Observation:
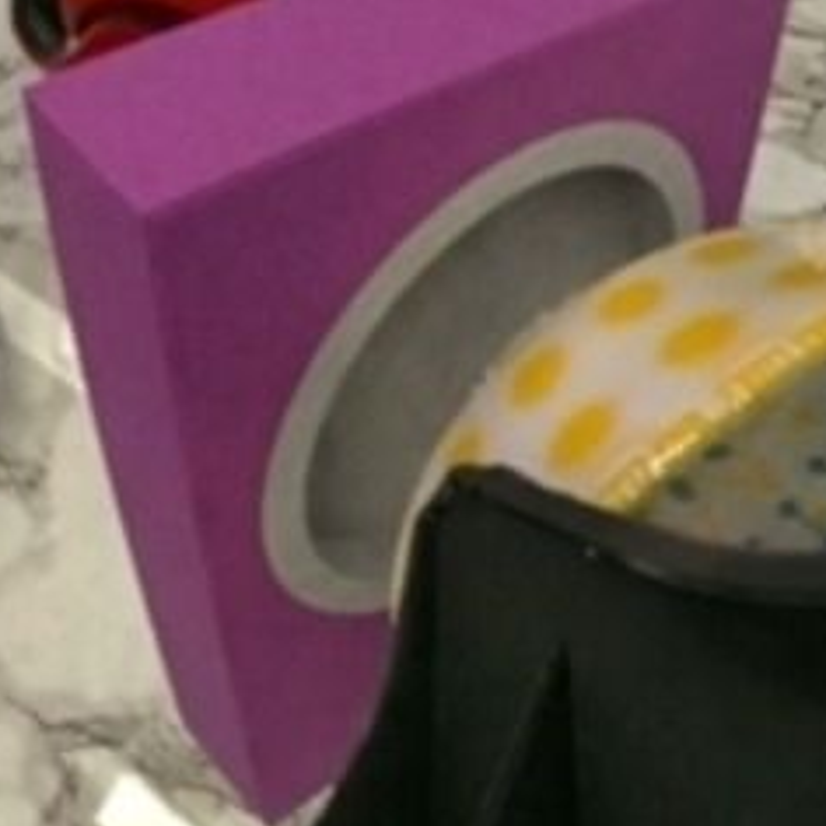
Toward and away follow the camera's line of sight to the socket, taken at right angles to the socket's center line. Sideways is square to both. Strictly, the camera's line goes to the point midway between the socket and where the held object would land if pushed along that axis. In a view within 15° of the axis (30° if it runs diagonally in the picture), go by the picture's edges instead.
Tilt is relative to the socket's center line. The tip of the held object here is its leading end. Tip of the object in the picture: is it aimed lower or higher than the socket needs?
higher
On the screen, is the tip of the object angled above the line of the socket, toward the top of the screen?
Yes
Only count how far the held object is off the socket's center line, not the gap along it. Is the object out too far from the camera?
Yes
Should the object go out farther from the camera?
No
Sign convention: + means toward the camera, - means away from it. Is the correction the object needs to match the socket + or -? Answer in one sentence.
The correction is +.
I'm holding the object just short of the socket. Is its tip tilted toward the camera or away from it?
Away from the camera.
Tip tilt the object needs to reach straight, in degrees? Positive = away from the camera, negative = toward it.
-11°
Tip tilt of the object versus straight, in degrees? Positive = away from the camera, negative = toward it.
+11°
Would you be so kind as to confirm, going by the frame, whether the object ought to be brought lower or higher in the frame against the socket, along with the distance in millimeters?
Lower, 6.6 mm
